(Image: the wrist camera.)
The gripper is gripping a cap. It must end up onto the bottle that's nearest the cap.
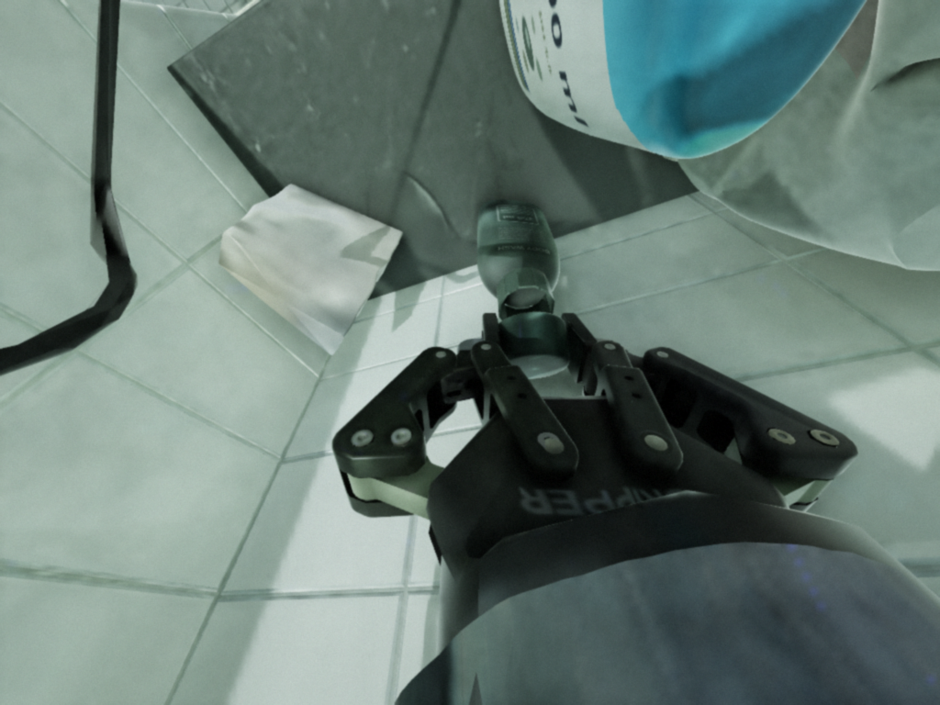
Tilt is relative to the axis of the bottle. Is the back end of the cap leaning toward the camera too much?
No
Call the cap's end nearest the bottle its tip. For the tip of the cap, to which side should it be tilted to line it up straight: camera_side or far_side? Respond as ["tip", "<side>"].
["tip", "far_side"]
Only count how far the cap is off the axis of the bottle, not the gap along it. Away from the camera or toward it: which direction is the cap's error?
Toward the camera.
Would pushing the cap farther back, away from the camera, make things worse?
No
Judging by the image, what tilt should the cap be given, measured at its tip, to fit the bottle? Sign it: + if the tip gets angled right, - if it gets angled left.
-4°
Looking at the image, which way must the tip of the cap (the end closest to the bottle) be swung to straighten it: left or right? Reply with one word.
left
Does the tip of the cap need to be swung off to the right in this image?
No.
